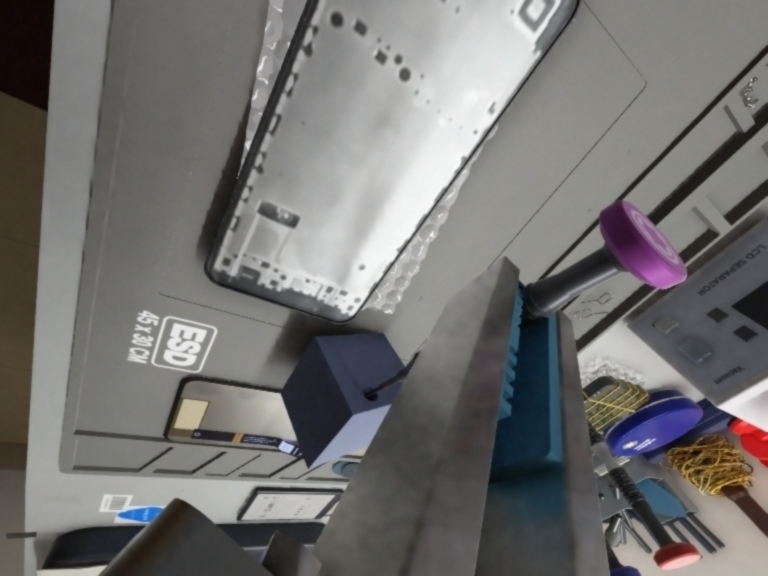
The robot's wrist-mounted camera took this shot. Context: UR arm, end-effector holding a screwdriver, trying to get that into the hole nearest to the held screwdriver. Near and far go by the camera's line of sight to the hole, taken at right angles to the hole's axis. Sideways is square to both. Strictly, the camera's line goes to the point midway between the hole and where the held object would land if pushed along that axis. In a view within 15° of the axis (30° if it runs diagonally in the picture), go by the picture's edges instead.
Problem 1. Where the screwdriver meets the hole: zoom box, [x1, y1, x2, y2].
[320, 330, 420, 430]
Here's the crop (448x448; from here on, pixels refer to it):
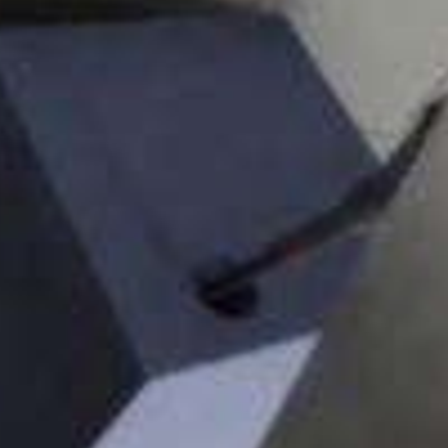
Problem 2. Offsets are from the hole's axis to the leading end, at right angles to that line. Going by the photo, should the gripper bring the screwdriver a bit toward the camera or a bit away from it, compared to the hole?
A bit away from the camera, 4.0 mm.
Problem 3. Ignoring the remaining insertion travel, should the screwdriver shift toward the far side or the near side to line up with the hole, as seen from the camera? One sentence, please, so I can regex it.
It should shift toward the far side.
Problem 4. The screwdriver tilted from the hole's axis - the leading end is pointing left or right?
left
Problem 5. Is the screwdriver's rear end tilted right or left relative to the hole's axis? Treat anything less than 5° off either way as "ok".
right
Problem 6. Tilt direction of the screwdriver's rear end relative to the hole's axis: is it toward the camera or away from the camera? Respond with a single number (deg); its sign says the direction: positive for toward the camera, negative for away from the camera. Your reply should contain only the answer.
17
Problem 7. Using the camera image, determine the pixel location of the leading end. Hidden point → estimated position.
[201, 296]
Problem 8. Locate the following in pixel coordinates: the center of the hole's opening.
[224, 284]
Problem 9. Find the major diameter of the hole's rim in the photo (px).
80 px
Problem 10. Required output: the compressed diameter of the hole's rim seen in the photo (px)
55 px
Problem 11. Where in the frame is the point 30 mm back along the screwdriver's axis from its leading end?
[356, 210]
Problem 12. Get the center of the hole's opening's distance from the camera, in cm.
16.0 cm
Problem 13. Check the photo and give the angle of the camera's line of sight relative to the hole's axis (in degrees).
47°
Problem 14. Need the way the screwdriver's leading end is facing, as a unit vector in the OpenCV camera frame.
[-0.51, 0.50, 0.70]
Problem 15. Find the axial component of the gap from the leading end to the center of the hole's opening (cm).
0.03 cm
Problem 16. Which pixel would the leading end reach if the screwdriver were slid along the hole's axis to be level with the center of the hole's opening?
[199, 298]
